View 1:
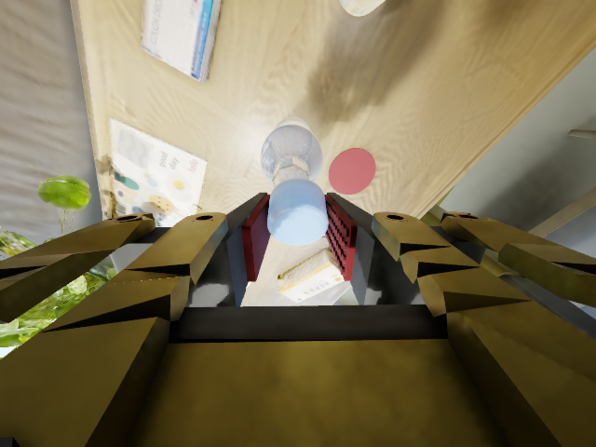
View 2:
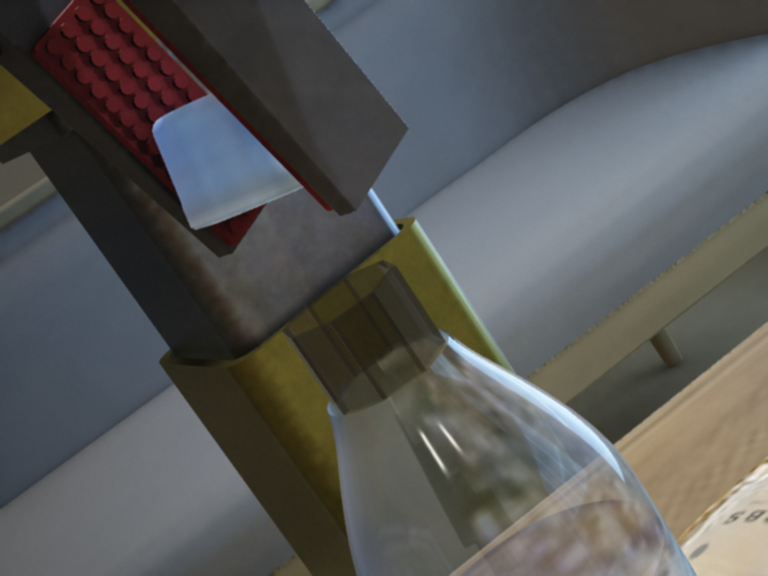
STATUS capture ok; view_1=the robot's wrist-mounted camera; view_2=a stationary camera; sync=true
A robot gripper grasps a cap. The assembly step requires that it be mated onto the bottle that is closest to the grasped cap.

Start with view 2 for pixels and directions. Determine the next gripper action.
Tilt the cap's tail end 10.9 degrees left and 7.9 degrees to the near side, pivoting on its leading end. Move the cap 0.6 mm right and 4.2 mm to the near side. Then push it straight on.
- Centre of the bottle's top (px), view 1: [291, 183]
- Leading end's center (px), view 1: [297, 200]
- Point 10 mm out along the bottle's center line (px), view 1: [291, 188]
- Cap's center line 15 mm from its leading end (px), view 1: [297, 218]
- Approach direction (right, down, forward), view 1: [-0.02, -0.55, 0.83]
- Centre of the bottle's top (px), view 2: [338, 298]
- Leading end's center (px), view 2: [268, 200]
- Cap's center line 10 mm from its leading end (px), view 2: [248, 153]
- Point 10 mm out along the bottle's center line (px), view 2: [310, 257]
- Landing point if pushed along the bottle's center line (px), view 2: [332, 296]
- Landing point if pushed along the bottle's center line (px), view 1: [296, 185]
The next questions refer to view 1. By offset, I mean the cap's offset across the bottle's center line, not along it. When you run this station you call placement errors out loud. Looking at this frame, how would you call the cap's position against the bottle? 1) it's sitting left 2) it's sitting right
2
